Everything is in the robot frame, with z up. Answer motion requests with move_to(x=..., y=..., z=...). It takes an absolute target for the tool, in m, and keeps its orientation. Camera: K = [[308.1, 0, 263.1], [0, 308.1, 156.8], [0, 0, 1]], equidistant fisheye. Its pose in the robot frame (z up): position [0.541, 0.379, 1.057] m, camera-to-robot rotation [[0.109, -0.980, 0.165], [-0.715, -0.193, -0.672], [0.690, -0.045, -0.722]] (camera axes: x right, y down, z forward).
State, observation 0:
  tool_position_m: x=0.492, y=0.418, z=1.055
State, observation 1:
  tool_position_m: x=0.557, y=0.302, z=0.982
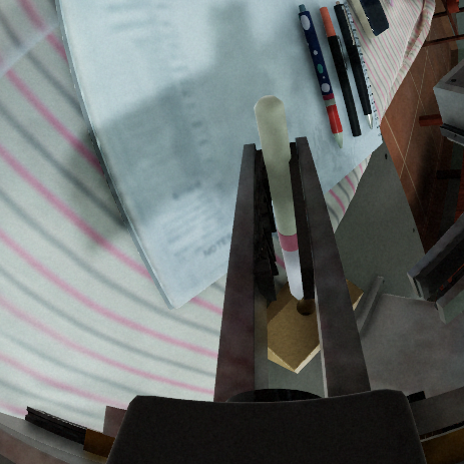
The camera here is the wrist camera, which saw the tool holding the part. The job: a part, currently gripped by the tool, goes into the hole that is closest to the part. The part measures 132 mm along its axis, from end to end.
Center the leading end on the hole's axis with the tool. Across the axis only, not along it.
move_to(x=0.553, y=0.301, z=0.987)

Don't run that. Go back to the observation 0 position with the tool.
move_to(x=0.492, y=0.418, z=1.055)
